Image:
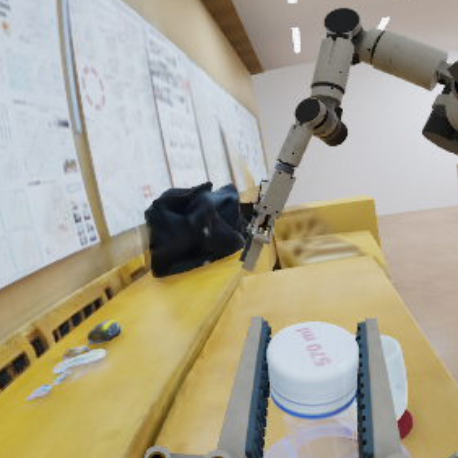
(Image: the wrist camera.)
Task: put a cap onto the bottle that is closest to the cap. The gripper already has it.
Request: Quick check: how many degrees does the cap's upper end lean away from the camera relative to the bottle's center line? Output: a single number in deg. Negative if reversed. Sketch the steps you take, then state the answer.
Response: If it were straight, the cap would be seen about 60° from end-on
It's seen about 47° from end-on
Its upper end leans 60 - 47 = 13° nearer to the camera, so its lower end points further from the camera
Answer: -13
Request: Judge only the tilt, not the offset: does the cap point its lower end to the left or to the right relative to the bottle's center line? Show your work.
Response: Lower end at (313, 388)
20 mm back along its center line: (312, 347)
If it were straight, that would be at (303, 342)
The difference has a component of 7.6 px to the right
At about 2.77 px/mm, that's 7.6 / 2.77 = 2.7 mm
Its upper end leans asin(2.7 / 20) = 8° that way, so its lower end points to the left
Answer: Left
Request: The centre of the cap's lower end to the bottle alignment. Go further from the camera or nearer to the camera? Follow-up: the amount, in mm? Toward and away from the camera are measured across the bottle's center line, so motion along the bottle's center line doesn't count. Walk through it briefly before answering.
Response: Lower end at (313, 388), bottle at (317, 405)
Gap along the axis ≈ 5.9 mm
Pushed straight on, it lands at (316, 401)
Its miss has a component of 4.9 px further from the camera
Scale that way ≈ 1.36 px/mm
Offset = 4.9 / 1.36 = 3.6 mm
Answer: Nearer, 3.6 mm
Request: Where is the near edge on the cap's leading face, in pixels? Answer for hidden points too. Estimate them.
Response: (318, 420)
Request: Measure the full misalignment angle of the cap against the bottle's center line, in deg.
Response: 16°
